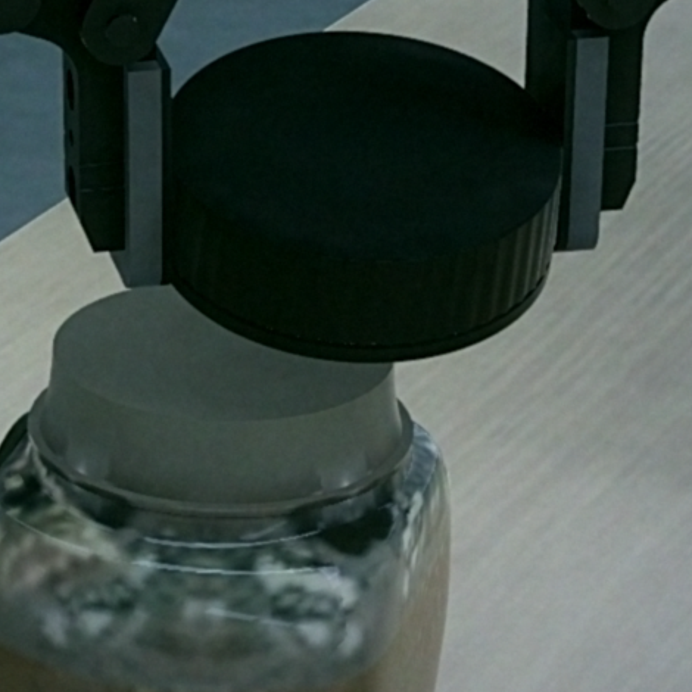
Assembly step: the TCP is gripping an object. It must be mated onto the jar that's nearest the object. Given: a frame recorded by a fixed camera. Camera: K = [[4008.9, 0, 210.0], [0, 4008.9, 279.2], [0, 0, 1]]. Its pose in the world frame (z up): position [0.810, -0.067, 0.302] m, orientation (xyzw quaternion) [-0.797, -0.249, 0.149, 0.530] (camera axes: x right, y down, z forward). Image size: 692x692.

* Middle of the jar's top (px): (224, 347)
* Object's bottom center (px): (351, 241)
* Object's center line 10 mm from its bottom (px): (356, 189)
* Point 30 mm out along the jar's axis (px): (229, 173)
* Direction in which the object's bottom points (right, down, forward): [-0.05, 0.80, 0.60]
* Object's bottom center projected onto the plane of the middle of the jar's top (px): (347, 346)
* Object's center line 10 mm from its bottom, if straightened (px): (354, 182)
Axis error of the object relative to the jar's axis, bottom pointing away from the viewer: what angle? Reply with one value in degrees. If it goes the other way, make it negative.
+14
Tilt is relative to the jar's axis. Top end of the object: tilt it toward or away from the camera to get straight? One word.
away
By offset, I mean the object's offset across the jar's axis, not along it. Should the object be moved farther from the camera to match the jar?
No
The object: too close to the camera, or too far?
Too far
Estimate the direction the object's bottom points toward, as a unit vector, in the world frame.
[-0.15, 0.18, -0.97]
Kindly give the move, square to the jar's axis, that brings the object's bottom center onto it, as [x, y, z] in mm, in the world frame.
[-15.5, -12.3, 0.0]
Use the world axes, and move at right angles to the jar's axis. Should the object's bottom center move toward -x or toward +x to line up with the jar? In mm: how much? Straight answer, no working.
-x, 15 mm
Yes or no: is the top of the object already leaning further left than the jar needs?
no
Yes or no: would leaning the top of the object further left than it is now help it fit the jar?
yes
